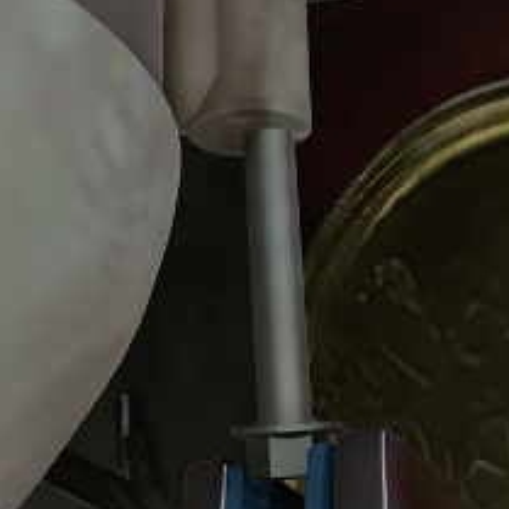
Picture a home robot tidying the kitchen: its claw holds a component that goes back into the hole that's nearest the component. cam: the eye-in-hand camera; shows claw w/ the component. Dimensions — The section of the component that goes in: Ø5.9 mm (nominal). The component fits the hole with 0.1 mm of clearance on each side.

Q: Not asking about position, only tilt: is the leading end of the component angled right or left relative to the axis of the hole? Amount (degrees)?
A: Left, 1°

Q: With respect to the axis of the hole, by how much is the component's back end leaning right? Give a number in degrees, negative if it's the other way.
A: 1

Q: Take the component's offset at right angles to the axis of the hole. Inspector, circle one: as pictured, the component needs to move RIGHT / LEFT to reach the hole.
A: Left

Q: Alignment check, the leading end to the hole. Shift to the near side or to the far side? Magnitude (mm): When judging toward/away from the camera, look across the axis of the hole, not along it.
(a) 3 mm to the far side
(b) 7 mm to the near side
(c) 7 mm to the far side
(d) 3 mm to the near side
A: a

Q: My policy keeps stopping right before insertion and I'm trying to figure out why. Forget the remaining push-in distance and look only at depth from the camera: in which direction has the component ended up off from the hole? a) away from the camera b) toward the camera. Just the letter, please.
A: b

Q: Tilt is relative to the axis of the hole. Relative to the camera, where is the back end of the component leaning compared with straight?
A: Away from the camera

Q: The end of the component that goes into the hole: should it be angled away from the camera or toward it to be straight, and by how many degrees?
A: Away from the camera, 4°

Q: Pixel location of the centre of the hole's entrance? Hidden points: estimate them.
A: (249, 135)

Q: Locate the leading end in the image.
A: (268, 132)

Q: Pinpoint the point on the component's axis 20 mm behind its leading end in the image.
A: (277, 300)

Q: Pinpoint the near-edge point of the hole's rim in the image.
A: (248, 124)

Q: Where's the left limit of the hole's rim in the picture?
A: (222, 136)

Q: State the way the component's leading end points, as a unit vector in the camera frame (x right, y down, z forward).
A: [-0.07, -0.98, 0.21]

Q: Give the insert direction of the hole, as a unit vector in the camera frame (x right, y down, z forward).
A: [-0.07, -0.96, 0.27]

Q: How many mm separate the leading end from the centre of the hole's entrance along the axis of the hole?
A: 1 mm

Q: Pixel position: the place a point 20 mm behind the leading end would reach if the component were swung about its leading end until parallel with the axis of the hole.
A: (276, 298)

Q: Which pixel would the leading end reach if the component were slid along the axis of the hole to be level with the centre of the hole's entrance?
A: (268, 125)

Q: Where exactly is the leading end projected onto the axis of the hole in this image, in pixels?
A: (249, 142)
